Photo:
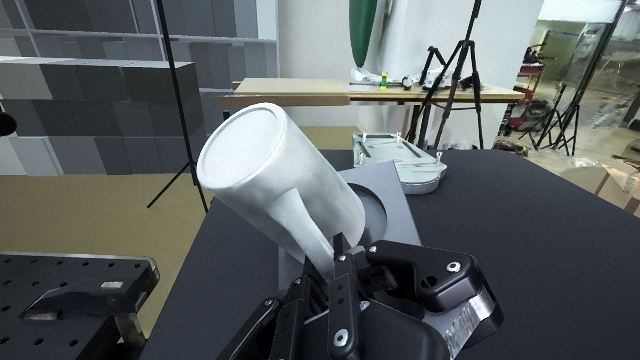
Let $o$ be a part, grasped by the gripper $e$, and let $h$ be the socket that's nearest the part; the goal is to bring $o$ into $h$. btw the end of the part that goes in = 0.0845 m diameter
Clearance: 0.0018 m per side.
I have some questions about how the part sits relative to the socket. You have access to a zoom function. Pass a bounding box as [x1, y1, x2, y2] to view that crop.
[120, 80, 400, 360]
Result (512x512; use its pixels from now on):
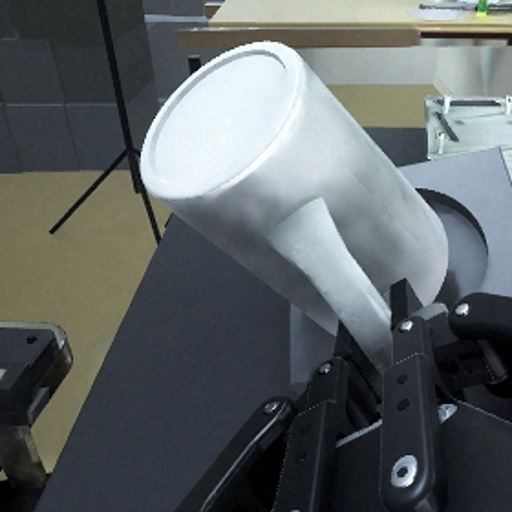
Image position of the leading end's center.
(373, 262)
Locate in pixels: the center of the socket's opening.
(406, 254)
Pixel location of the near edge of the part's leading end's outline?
(397, 334)
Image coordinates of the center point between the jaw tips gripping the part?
(387, 314)
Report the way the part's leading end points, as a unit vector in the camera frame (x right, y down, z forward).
[0.44, 0.52, 0.73]
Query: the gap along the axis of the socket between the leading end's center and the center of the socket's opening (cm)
1.05
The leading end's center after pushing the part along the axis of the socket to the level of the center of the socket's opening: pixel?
(376, 270)
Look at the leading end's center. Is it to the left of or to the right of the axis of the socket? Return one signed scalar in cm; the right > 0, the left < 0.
-1.82
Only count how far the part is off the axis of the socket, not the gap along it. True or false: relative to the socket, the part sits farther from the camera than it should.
False
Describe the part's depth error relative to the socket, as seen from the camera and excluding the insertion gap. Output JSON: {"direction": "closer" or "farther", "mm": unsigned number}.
{"direction": "closer", "mm": 3.0}
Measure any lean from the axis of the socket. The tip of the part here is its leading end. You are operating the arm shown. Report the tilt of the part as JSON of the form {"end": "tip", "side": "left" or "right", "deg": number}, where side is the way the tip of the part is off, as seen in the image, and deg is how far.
{"end": "tip", "side": "right", "deg": 13}
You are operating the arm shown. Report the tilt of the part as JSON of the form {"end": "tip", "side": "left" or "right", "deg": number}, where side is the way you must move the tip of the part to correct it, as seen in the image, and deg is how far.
{"end": "tip", "side": "left", "deg": 13}
